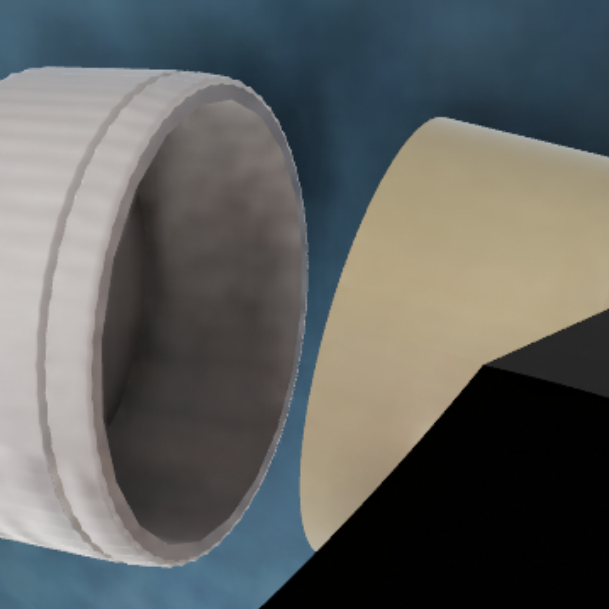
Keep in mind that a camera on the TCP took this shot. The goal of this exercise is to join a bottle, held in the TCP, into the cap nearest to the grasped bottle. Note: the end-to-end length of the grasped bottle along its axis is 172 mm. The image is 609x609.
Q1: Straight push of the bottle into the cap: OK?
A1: No. Swing the bottle's rear end 9° up in the image and 4° towards the camera, pivoting on its leading end. Move the bottle 0.05 cm down in the image and 0.34 cm away from the camera. Then guide it straight in.
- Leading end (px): (391, 337)
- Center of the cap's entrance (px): (215, 323)
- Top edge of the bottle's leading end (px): (450, 120)
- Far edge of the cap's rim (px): (298, 332)
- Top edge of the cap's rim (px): (242, 102)
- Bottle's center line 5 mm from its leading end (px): (452, 354)
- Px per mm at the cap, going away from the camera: 5.2
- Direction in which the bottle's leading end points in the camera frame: [-0.94, -0.26, 0.23]
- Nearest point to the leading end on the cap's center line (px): (404, 345)
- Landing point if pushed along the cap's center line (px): (198, 314)
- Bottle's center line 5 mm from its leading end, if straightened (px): (453, 344)
